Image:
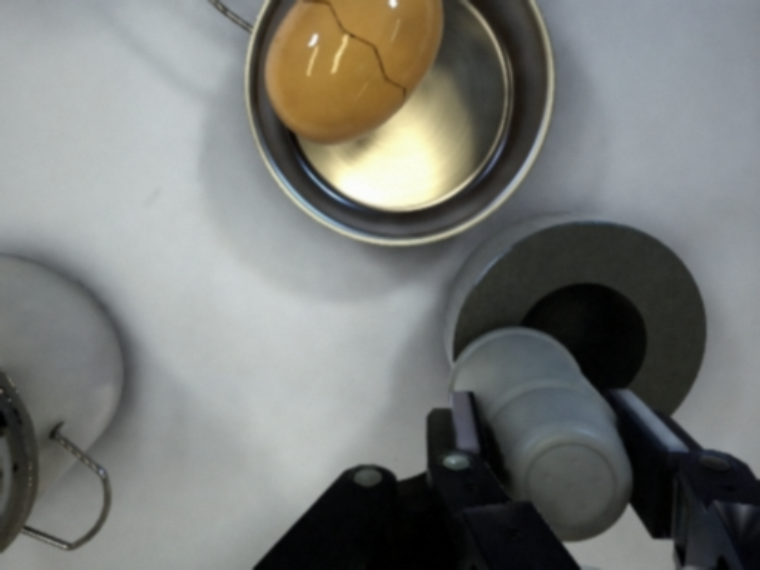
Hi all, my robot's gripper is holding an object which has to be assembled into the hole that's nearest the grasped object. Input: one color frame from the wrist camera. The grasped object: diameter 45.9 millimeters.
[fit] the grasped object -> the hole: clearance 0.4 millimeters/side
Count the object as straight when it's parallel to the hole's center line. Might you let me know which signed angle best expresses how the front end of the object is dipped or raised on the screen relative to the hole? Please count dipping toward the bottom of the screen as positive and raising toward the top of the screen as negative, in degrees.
+8°
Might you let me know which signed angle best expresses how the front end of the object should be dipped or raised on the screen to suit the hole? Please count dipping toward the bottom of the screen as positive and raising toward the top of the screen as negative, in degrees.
-8°
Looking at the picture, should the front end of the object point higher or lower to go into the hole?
higher
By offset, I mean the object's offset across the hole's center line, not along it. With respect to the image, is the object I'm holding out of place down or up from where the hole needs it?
down
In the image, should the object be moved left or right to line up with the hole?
Right
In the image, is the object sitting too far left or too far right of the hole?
Left
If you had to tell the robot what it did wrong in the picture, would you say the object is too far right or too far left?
I'd say it's too far left.
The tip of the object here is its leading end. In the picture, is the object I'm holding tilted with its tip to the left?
No
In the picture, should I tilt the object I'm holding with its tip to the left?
Yes
